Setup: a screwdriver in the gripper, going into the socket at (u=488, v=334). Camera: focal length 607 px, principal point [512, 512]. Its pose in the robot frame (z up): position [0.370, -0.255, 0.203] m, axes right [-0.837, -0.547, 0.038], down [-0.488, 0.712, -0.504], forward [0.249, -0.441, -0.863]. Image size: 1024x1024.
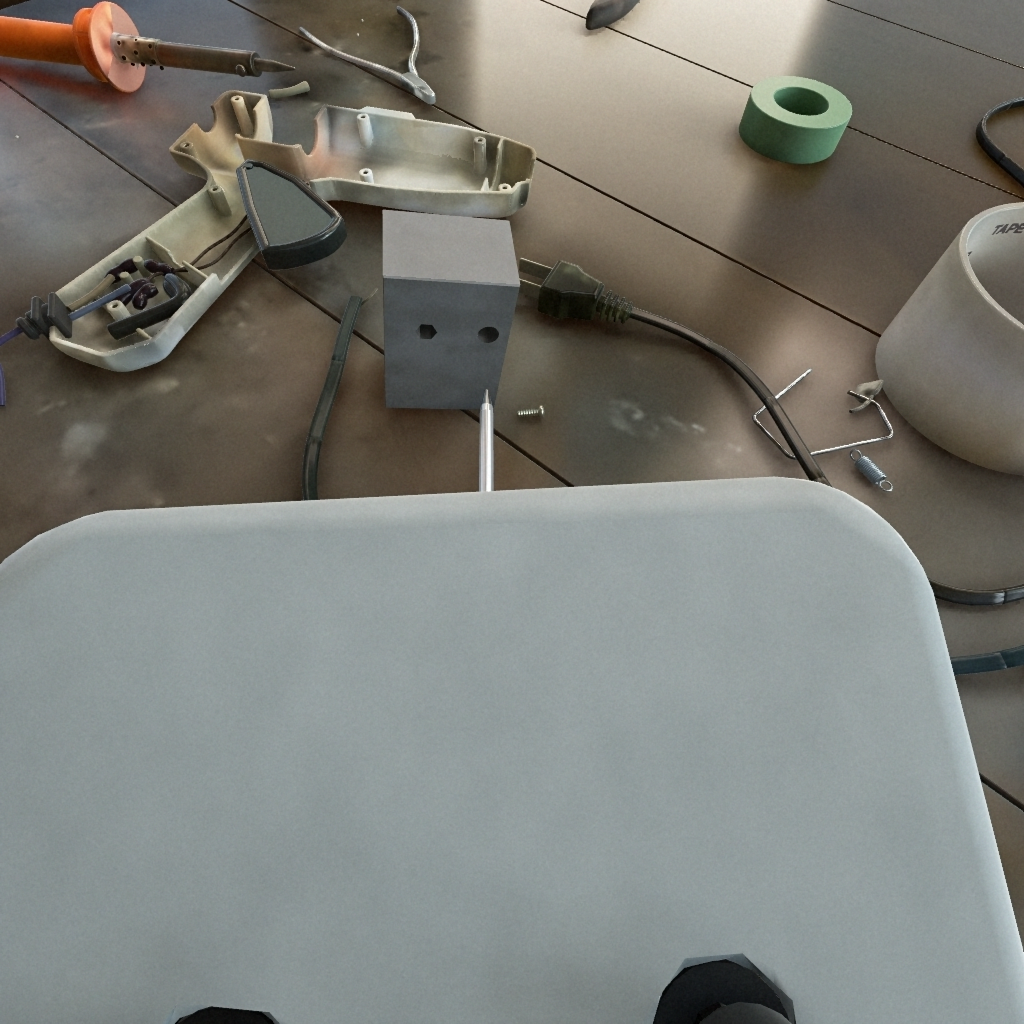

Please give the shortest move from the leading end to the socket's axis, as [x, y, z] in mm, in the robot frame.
[-1.4, -1.1, 9.7]
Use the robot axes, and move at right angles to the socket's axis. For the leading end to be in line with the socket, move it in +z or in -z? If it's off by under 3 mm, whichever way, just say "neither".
+z
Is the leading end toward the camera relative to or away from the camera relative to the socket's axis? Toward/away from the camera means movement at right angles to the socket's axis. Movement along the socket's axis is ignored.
Away
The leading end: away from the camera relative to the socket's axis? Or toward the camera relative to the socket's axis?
Away
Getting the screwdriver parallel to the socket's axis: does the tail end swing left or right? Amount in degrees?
5° right
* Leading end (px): [486, 390]
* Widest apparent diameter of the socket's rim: 22 px
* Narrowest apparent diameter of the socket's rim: 16 px
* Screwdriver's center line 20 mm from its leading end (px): [486, 440]
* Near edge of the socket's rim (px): [487, 326]
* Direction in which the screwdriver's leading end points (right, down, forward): [-0.02, -0.87, 0.49]
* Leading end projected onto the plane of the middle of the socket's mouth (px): [482, 357]
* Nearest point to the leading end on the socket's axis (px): [492, 368]
